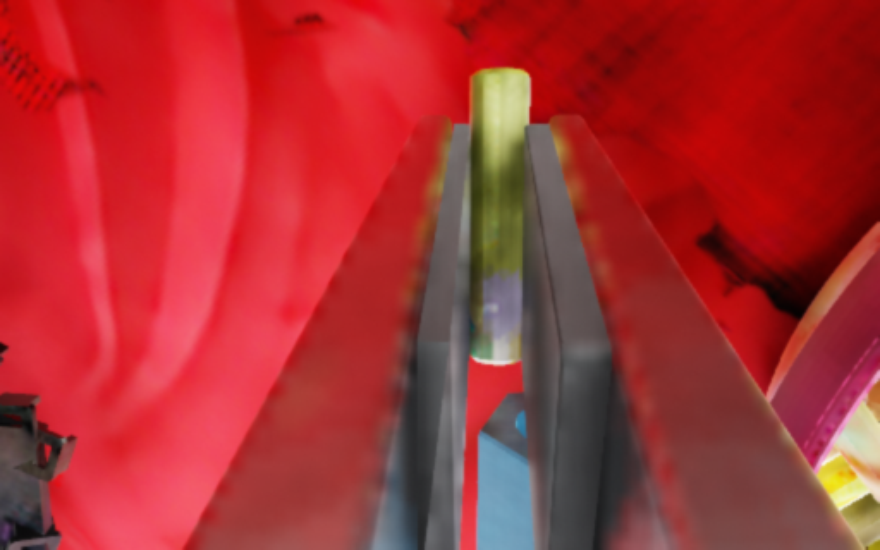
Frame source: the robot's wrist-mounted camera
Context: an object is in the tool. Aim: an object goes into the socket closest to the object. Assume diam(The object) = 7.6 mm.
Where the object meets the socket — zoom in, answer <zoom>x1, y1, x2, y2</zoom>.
<zoom>270, 90, 700, 520</zoom>
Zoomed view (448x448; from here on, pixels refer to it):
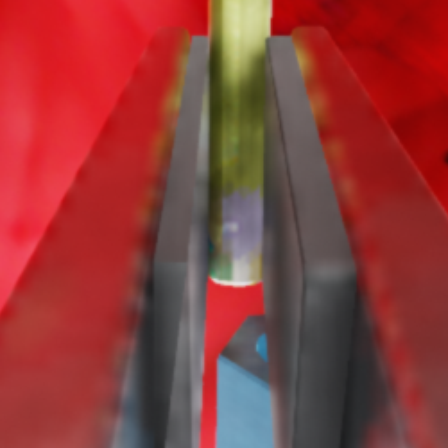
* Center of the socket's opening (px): [310, 348]
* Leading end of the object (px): [237, 279]
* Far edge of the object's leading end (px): [238, 272]
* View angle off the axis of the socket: 61.6 degrees
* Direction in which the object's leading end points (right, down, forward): [0.00, 0.99, 0.13]
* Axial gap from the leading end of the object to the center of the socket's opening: 6 mm
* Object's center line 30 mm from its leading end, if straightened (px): [243, 41]
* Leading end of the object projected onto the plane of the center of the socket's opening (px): [236, 319]

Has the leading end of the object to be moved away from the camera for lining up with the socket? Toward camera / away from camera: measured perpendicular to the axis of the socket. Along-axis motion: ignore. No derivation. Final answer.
No

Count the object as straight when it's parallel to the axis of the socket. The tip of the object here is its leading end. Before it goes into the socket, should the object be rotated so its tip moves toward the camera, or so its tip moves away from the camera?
It should be rotated so its tip moves away from the camera.

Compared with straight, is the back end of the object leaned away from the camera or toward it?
Away from the camera

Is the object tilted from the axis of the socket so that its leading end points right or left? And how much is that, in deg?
Right, 1.4 degrees

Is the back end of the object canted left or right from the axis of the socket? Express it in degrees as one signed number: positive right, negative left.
-1.4

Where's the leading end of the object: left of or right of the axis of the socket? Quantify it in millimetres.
Left, 9 mm

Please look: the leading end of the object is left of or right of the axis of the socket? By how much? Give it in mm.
Left, 9 mm
